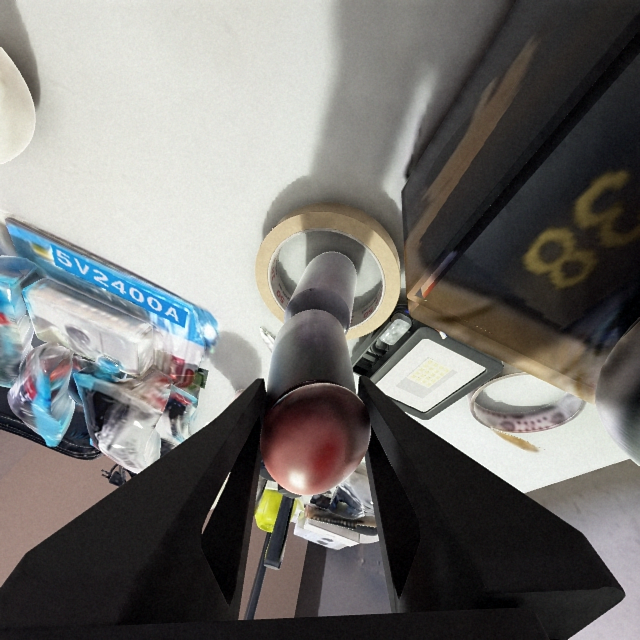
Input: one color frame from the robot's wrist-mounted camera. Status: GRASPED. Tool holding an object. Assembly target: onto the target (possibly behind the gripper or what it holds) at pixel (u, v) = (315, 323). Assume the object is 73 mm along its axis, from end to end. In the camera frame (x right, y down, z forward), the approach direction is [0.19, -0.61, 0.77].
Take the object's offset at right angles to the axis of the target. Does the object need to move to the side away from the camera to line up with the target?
No
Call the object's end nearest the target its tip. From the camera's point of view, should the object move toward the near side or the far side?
Toward the near side.
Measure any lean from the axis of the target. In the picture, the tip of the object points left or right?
left
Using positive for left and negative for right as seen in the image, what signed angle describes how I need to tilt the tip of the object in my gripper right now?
-9°
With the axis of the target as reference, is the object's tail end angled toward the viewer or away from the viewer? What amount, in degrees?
20° toward
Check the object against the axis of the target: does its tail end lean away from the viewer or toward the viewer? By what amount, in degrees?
20° toward
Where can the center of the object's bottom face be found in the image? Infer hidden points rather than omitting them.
[309, 350]
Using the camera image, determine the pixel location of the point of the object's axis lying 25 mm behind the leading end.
[309, 376]
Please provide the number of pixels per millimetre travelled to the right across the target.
1.7
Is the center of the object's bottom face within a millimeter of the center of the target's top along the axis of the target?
no
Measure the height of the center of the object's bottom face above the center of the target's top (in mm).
17.4
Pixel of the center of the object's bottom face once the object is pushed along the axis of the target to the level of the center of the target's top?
[315, 330]
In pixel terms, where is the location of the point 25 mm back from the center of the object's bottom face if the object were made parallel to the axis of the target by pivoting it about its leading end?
[297, 386]
